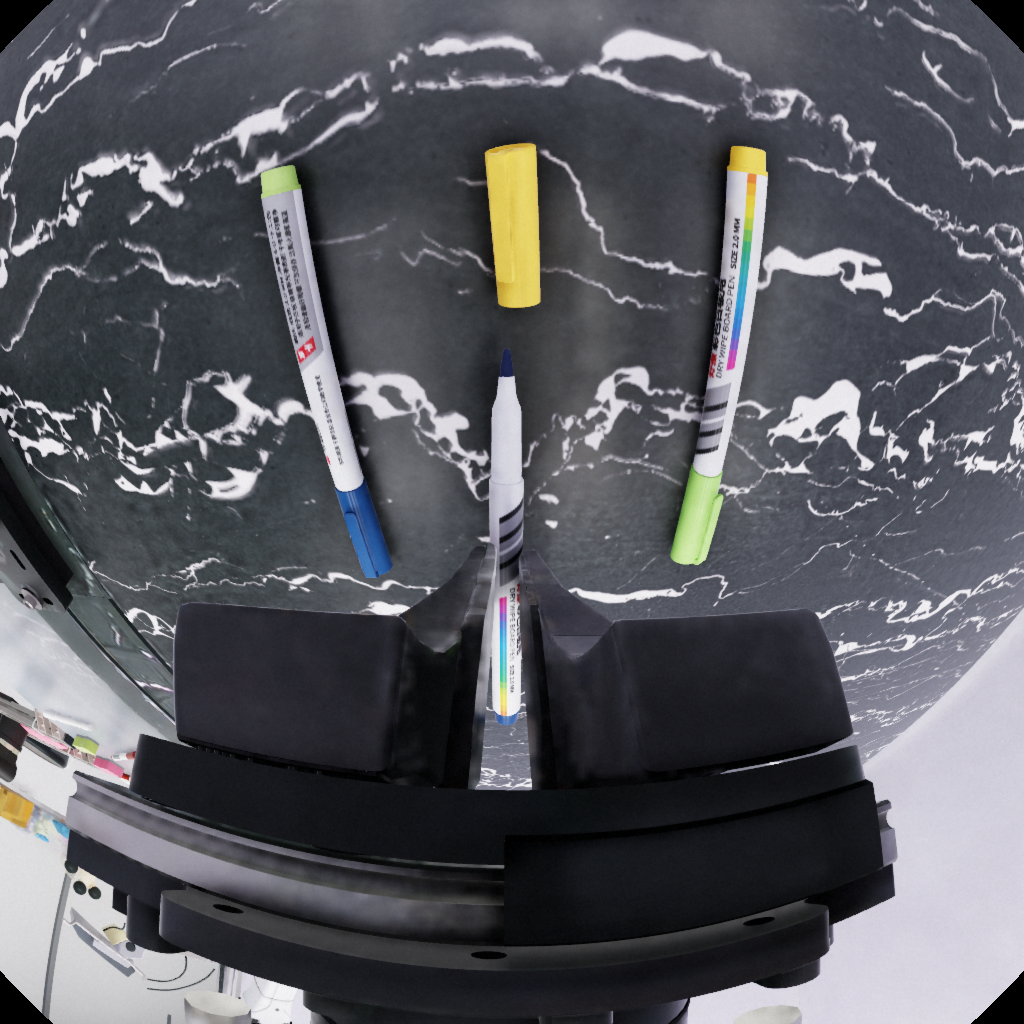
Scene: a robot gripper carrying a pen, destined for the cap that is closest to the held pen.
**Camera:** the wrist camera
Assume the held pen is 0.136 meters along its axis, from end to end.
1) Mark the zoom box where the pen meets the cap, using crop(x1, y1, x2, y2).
crop(430, 230, 660, 460)
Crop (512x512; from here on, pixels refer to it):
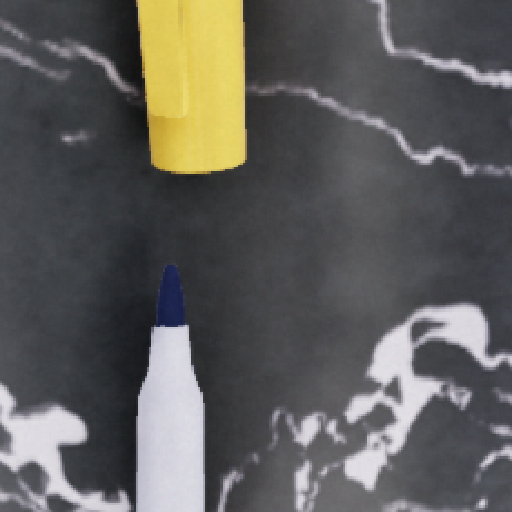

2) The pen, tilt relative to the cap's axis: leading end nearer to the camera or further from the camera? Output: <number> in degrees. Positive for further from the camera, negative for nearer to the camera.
+16

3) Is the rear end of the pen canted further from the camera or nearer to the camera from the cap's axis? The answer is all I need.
Nearer

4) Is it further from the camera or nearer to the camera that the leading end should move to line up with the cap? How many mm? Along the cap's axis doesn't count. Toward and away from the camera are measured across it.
2.7 mm further

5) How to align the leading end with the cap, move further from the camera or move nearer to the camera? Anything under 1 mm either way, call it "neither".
Further

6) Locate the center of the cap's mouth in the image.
[198, 160]

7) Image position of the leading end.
[170, 263]

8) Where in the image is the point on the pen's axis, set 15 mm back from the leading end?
[170, 385]

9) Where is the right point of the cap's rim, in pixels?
[239, 159]

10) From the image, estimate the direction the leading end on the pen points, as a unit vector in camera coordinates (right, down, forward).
[0.01, -0.91, -0.41]

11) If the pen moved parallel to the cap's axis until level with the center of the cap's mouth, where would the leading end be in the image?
[164, 168]

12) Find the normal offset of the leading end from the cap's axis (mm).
4.8
